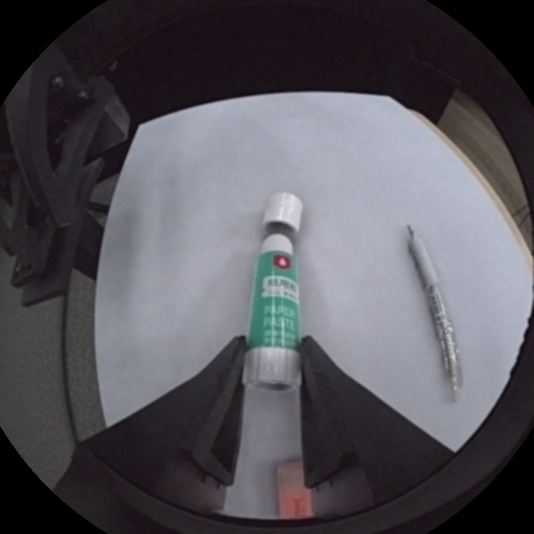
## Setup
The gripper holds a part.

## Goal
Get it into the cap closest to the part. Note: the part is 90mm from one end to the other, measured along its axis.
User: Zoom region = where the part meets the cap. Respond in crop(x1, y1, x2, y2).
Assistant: crop(170, 190, 360, 380)
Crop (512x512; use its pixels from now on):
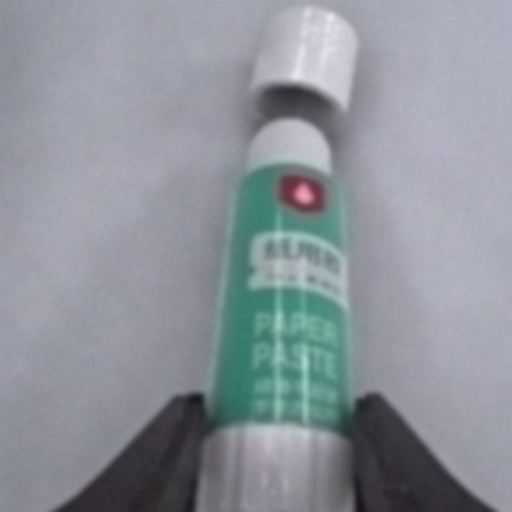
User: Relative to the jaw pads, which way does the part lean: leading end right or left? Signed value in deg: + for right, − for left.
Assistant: 1
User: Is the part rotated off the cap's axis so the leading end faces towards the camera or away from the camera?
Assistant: away
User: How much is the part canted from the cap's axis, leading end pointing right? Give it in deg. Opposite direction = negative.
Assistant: -7
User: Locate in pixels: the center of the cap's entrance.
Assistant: (295, 110)
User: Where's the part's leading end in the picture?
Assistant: (289, 146)
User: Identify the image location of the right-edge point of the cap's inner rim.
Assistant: (336, 119)
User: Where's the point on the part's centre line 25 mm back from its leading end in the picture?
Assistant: (287, 222)
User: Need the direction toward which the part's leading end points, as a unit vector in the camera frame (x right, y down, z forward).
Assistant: [0.06, -0.73, 0.68]
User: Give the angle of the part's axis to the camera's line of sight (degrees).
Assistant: 41
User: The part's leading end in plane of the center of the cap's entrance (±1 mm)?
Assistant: no
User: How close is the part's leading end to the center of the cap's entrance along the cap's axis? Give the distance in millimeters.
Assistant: 10.1 mm
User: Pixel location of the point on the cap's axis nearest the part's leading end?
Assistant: (288, 143)
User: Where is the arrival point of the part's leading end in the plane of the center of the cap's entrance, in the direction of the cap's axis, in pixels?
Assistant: (297, 113)
